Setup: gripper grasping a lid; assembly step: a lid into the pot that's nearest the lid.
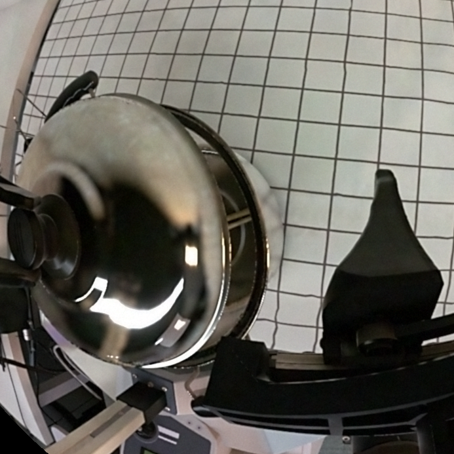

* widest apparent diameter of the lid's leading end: 277 px
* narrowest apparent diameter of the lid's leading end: 196 px
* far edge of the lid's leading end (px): (30, 238)
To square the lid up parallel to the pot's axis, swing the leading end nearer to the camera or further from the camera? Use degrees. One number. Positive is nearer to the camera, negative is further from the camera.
1
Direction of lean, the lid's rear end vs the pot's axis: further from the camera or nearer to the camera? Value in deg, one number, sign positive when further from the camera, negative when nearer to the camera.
-1
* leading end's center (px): (101, 233)
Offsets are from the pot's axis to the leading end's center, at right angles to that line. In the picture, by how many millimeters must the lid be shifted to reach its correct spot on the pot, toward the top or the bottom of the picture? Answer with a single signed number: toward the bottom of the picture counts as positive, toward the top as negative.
+8 mm
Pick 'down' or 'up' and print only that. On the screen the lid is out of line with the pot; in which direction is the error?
up
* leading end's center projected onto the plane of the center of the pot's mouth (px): (121, 232)
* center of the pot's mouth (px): (134, 240)
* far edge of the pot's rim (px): (57, 245)
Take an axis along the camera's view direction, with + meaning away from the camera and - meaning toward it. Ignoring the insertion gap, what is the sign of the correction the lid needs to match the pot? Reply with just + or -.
-
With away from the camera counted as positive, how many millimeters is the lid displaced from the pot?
12 mm
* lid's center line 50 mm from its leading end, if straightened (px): (51, 235)
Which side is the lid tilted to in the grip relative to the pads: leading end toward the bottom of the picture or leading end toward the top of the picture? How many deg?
0 degrees
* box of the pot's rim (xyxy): [56, 106, 264, 365]
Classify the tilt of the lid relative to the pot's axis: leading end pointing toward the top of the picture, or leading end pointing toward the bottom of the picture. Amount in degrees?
up, 1 degree
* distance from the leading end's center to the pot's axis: 15 mm
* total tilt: 1 degree
